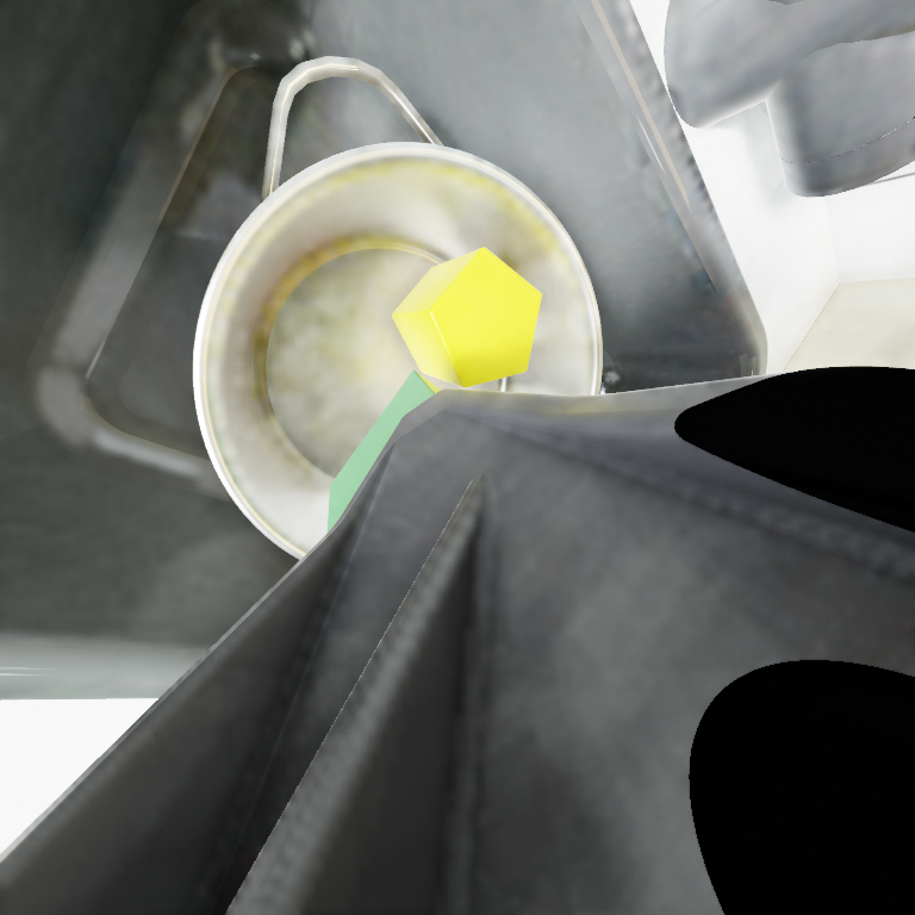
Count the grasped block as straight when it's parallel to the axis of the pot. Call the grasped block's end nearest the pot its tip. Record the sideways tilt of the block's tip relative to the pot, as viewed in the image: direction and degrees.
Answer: Right, 8°

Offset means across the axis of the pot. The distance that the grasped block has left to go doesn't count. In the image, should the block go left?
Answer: No

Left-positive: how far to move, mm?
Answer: -14.7 mm

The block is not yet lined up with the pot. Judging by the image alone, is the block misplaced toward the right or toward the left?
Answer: Toward the left

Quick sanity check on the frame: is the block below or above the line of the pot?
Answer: Below

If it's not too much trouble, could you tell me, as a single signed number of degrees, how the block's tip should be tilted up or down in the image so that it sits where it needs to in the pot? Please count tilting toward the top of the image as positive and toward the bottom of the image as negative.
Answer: -5°

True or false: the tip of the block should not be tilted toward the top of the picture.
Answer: True

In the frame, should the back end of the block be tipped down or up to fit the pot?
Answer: up
